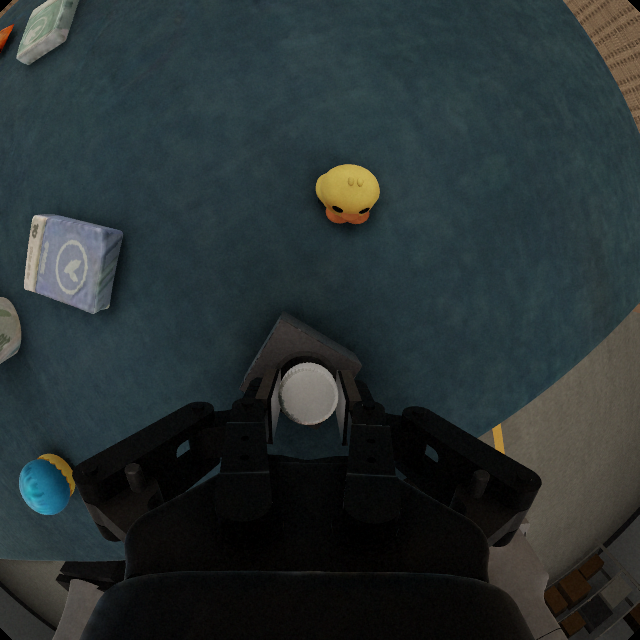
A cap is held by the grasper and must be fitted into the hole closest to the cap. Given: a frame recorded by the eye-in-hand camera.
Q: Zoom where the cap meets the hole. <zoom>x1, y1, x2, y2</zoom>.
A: <zoom>250, 320, 360, 430</zoom>
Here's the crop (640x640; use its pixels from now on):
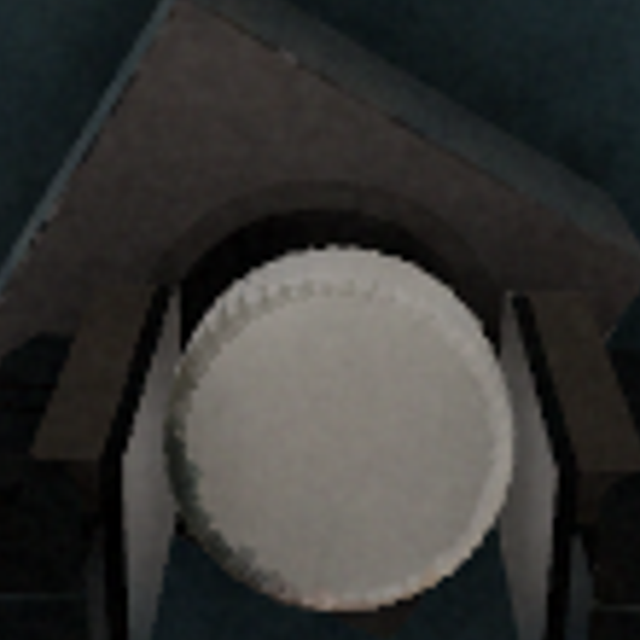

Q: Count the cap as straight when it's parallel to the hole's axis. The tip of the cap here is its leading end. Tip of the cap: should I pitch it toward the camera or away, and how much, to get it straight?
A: Toward, 13.3°

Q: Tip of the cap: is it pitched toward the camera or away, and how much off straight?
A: Away, 13.3°

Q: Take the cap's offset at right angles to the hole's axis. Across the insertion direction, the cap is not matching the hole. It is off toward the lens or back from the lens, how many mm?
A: Back from the lens, 1.6 mm.

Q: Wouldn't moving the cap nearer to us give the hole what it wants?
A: Yes
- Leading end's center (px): (339, 408)
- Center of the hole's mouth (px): (320, 362)
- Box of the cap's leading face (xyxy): [175, 246, 502, 564]
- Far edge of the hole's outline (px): (331, 505)
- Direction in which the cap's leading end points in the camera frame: [-0.04, 0.03, 1.00]
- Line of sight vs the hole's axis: 22.9 degrees
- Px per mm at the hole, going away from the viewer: 9.7
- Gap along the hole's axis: 7.2 mm
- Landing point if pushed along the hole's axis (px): (336, 376)
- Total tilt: 13.3 degrees
